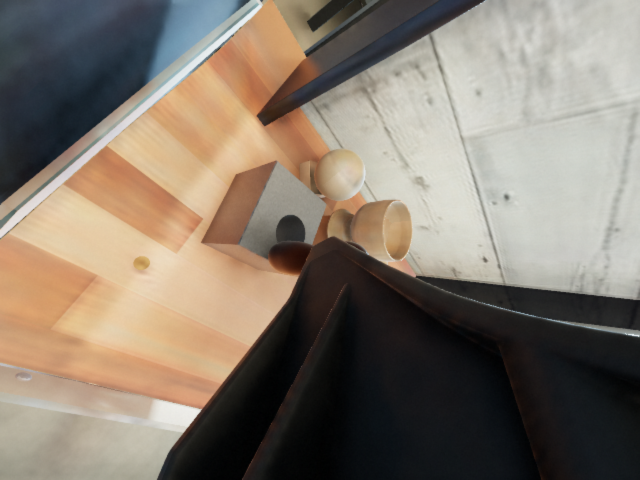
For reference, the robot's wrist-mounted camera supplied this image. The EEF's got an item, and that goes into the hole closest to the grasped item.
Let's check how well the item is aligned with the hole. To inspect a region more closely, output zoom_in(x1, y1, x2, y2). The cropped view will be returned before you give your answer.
zoom_in(210, 180, 380, 350)
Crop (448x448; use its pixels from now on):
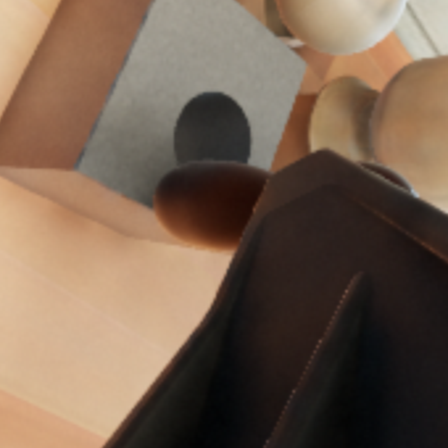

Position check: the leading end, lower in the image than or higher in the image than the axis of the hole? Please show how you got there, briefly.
Leading end at (187, 201), hole at (214, 141)
Gap along the axis ≈ 4.7 mm
Pushed straight in, it lands at (175, 200)
Its miss has a component of 61.2 px down in the image
Scale that way ≈ 4.18 px/mm
Offset = 61.2 / 4.18 = 14.6 mm
Answer: Lower

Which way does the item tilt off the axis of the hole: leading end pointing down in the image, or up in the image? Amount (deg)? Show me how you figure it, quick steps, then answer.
Leading end at (187, 201)
30 mm back along its center line: (250, 209)
If it were straight, that would be at (279, 210)
The difference has a component of 1.8 px up in the image
At about 5.15 px/mm, that's 1.8 / 5.15 = 0.3 mm
Its back end leans asin(0.3 / 30) = 1° that way, so its leading end points down in the image
Answer: 1° down

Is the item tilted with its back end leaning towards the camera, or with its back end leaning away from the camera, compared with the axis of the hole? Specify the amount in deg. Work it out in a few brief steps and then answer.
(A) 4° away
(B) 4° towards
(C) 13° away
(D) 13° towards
If it were straight, the item would be seen about 37° from end-on
It's seen about 24° from end-on
Its back end leans 37 - 24 = 13° towards the camera, so its leading end points away from the camera
Answer: D

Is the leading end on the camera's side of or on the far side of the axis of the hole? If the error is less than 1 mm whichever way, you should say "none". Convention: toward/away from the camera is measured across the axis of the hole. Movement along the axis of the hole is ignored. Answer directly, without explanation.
Camera's side

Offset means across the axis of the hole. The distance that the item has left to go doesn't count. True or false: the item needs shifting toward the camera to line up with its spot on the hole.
False
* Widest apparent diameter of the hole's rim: 99 px
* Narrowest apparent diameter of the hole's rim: 77 px
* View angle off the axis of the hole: 39°
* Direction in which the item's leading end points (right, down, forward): [-0.53, 0.01, 0.85]
